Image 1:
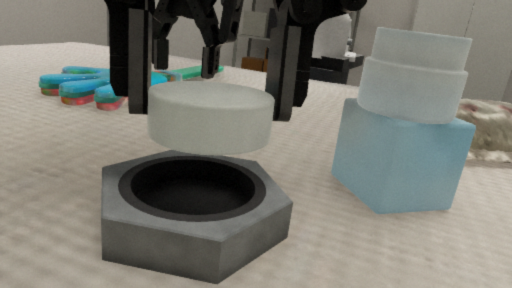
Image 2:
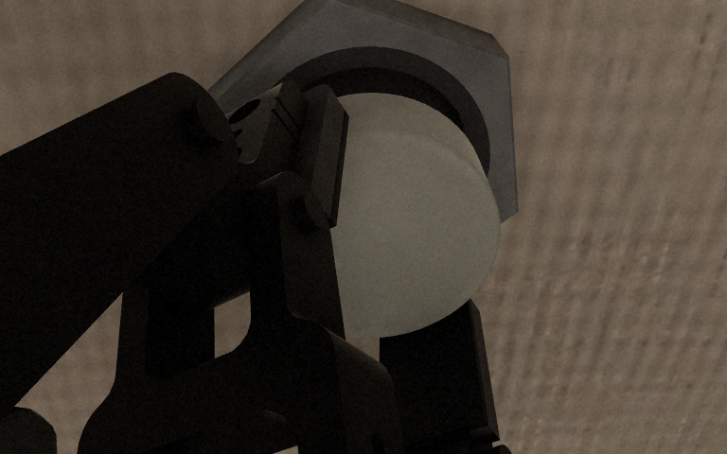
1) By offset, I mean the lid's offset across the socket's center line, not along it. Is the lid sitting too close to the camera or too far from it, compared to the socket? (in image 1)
Too close
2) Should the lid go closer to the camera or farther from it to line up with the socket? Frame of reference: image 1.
Farther
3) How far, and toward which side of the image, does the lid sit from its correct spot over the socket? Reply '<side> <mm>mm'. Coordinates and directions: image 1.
right 4.9mm
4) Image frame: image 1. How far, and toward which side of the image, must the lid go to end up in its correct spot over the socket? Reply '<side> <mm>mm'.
left 4.9mm
